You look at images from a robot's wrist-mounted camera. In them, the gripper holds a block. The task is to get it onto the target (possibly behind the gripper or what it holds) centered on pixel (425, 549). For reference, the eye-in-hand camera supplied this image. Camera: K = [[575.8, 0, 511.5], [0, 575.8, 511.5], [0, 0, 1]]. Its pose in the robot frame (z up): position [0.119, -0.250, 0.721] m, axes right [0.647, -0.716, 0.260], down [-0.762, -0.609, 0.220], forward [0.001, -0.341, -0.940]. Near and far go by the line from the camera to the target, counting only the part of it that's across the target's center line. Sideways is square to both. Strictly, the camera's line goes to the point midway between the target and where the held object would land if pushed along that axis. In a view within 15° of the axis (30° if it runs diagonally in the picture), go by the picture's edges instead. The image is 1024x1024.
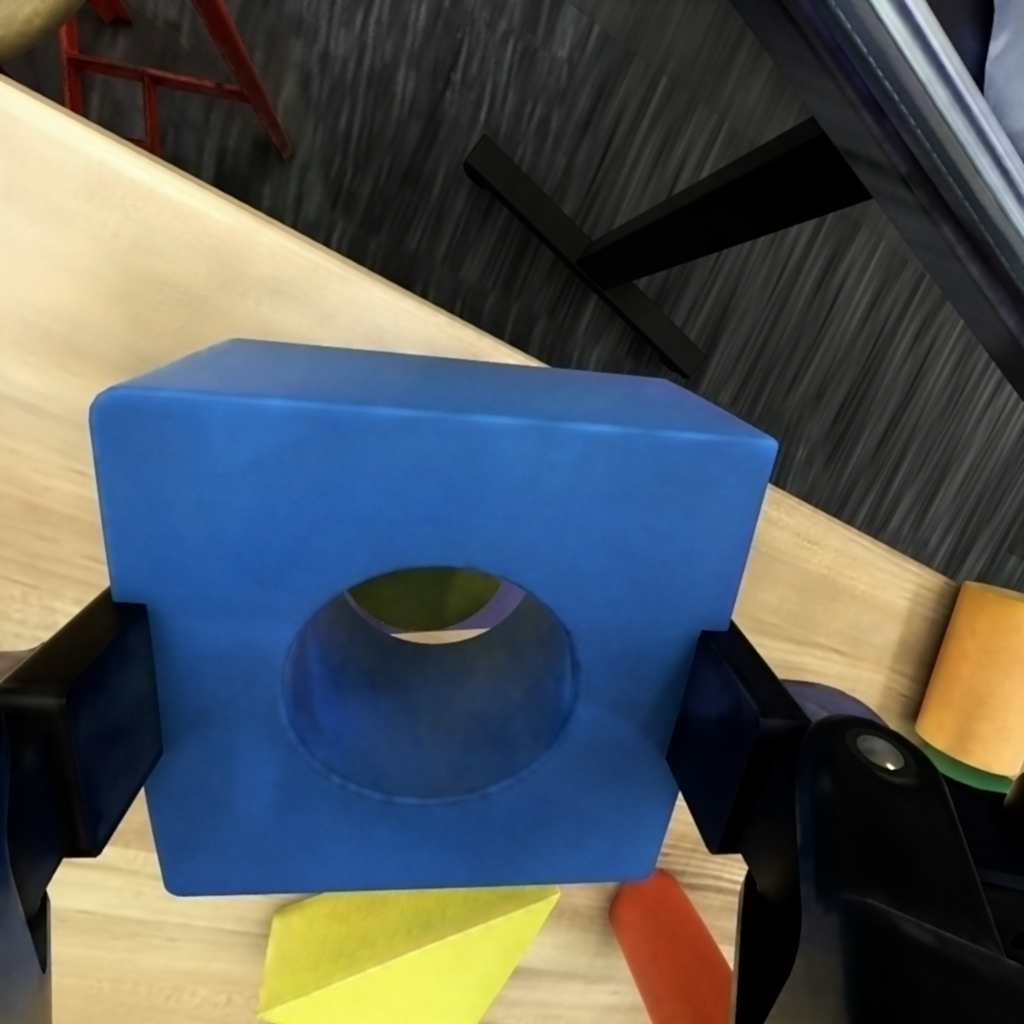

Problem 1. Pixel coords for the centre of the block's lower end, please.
[439, 560]
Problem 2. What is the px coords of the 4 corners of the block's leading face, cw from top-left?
[210, 333], [669, 378], [598, 717], [243, 714]
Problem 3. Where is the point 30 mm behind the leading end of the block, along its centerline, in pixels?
[437, 658]
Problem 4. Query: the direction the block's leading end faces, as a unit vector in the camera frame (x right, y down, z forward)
[-0.11, -0.39, 0.91]
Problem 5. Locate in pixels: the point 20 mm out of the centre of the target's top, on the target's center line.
[438, 580]
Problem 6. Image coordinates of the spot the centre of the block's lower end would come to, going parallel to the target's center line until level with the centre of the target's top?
[429, 540]
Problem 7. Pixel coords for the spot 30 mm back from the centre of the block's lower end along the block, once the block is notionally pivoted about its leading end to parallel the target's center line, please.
[468, 623]
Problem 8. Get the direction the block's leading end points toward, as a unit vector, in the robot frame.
[0.23, 0.00, -0.97]
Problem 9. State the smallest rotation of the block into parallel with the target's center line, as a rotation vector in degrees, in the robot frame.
[0, 13, 0]
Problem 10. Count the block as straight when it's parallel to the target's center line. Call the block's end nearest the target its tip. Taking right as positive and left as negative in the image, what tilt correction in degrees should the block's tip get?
-12°
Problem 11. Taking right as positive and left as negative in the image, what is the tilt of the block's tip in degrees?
12°
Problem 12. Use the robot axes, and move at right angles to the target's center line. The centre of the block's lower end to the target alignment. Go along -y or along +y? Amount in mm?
-y, 0.7 mm
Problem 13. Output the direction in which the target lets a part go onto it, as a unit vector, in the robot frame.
[0.00, 0.00, -1.00]
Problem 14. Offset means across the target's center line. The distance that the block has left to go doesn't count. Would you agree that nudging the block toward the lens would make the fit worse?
Yes
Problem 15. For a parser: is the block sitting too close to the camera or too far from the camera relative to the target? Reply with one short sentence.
It is too close to the camera.
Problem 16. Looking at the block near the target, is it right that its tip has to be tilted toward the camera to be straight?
No
